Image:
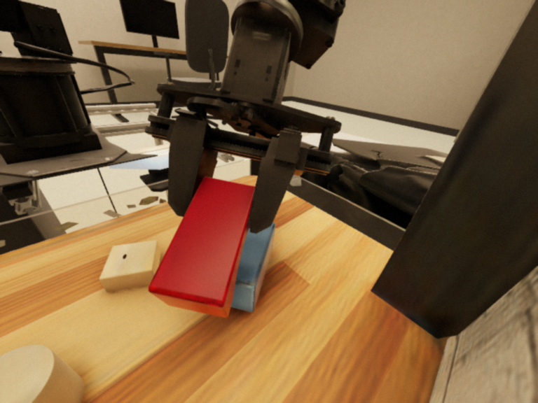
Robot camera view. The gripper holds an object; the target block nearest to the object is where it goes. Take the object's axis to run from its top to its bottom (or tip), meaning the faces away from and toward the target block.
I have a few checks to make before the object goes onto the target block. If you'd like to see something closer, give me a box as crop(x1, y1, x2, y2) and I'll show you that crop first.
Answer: crop(0, 93, 310, 403)
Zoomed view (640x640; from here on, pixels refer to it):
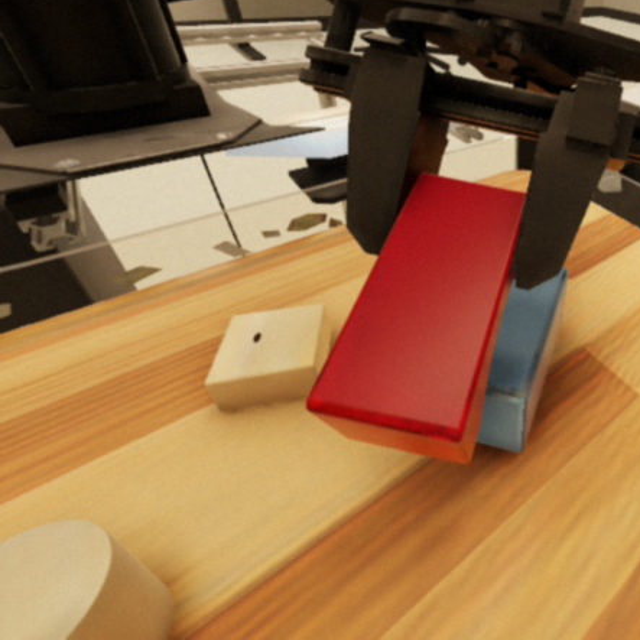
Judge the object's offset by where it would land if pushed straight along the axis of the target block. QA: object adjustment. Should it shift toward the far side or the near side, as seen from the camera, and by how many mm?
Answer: Far side, 19.2 mm
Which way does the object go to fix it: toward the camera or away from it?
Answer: Away from the camera, 19.2 mm.
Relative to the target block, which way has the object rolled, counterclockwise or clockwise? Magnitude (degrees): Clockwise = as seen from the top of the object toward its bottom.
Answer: counterclockwise, 5°
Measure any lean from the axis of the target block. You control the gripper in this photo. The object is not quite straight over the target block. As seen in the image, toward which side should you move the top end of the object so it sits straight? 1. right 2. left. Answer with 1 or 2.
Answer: 1
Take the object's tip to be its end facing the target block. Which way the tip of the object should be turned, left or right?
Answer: It should be turned to the left.
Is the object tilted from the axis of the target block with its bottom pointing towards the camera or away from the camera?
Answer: away
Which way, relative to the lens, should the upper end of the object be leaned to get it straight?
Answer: Away from the lens
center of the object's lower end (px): (449, 332)
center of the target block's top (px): (511, 311)
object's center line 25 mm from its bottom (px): (439, 289)
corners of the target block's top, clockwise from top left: (500, 252), (569, 266), (527, 397), (431, 373)
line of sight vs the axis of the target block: 45°
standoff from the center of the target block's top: 12.5 mm
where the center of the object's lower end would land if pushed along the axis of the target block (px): (452, 362)
